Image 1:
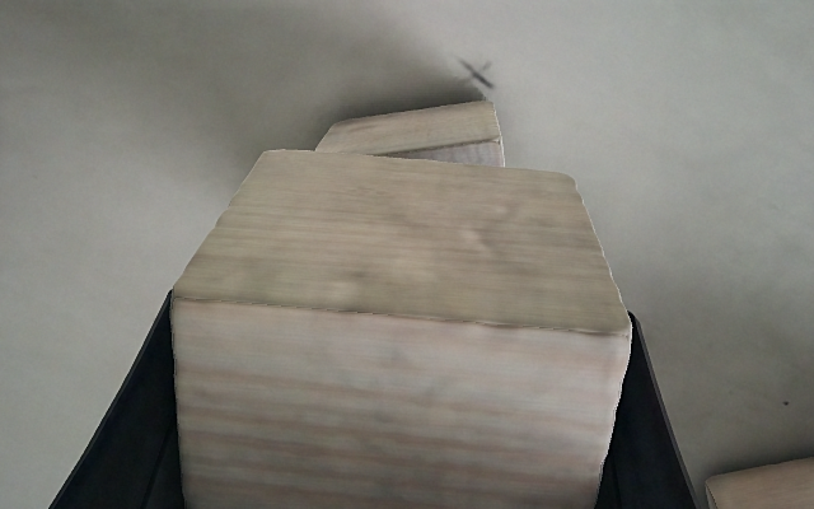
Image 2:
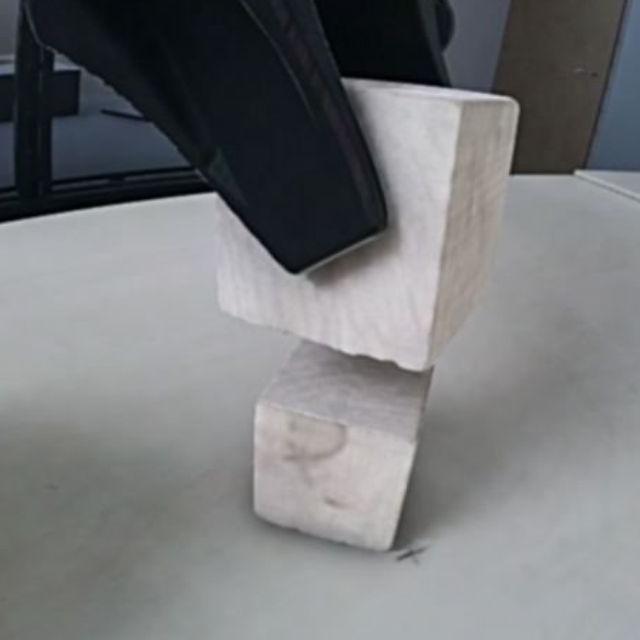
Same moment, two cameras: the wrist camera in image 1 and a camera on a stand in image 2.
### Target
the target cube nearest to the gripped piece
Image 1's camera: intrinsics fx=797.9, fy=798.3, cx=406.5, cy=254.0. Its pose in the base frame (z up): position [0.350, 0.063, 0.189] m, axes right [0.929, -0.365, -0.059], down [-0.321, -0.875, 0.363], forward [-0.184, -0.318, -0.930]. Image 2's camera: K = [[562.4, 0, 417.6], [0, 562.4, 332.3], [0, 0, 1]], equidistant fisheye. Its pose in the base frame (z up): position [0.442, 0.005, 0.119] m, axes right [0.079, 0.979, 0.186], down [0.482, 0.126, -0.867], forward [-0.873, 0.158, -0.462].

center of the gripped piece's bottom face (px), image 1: [408, 291]
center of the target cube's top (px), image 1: [415, 245]
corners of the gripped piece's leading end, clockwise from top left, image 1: [264, 144], [575, 170], [532, 417], [267, 393]
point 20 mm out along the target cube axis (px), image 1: [410, 285]
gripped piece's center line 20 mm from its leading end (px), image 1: [401, 355]
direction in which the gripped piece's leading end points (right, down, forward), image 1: [0.06, -0.44, 0.90]
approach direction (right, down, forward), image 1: [0.06, -0.36, 0.93]
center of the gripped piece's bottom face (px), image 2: [365, 300]
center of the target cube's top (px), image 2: [354, 378]
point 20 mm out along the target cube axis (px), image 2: [365, 307]
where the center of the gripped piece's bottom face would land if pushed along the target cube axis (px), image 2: [353, 377]
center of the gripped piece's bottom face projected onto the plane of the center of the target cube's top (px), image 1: [415, 246]
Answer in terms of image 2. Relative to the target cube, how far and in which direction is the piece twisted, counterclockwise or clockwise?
It's twisted 13° clockwise.
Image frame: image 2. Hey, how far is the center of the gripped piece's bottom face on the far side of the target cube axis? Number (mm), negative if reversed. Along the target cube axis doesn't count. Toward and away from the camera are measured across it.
0.2
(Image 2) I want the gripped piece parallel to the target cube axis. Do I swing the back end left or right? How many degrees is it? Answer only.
5° right
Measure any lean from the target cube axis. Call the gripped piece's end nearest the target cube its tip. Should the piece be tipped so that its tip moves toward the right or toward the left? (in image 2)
Its tip should move toward the left.
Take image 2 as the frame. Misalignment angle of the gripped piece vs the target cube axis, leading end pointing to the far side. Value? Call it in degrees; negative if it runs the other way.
-1
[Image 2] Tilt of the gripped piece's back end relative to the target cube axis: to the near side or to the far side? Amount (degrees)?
1° to the far side
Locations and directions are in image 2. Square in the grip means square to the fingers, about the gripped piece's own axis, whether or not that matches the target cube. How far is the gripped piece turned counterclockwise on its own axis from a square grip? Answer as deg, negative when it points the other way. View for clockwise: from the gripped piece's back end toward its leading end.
-1
